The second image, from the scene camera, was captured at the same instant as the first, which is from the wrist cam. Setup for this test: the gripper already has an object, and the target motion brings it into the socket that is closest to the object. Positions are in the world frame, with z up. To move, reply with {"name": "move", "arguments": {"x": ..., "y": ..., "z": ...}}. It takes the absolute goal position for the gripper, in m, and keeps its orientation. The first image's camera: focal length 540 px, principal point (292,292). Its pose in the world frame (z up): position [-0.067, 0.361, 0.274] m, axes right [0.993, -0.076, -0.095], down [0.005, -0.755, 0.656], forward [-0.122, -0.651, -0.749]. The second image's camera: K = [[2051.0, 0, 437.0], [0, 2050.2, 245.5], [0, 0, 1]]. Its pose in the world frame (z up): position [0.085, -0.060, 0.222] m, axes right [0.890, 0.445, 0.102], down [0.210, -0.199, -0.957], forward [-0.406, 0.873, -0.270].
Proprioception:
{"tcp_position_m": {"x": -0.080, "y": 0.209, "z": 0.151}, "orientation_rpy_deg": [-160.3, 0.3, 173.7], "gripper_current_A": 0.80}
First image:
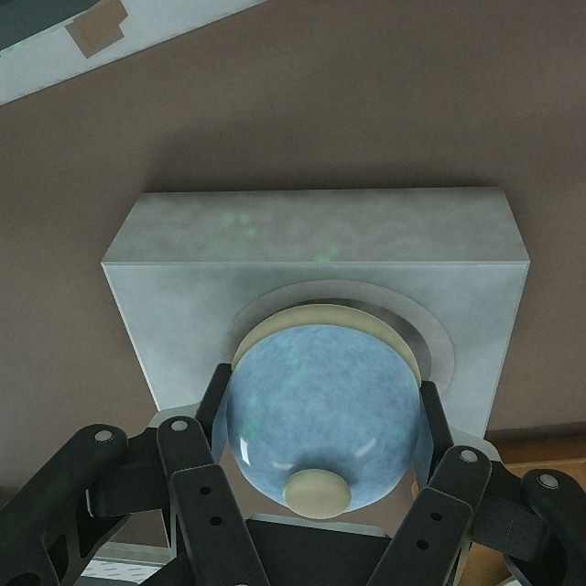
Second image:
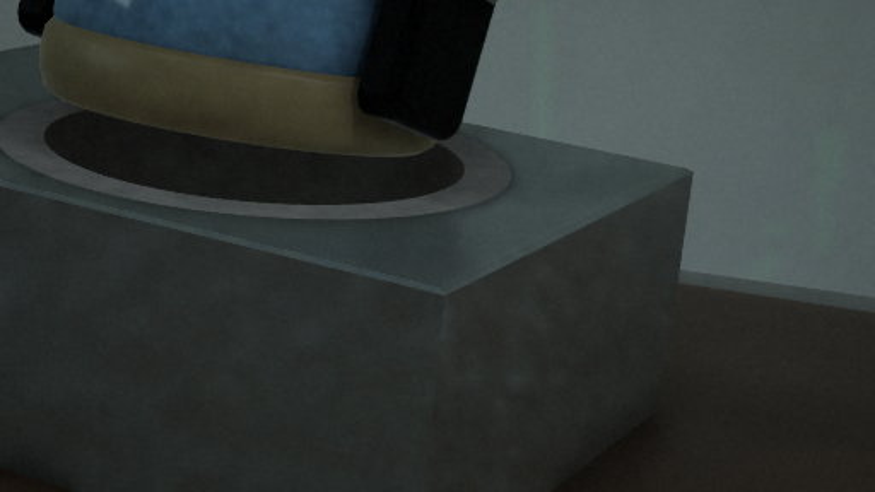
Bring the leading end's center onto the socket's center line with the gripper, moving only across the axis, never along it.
{"name": "move", "arguments": {"x": -0.076, "y": 0.209, "z": 0.151}}
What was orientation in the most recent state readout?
[-160.3, 0.3, 173.7]
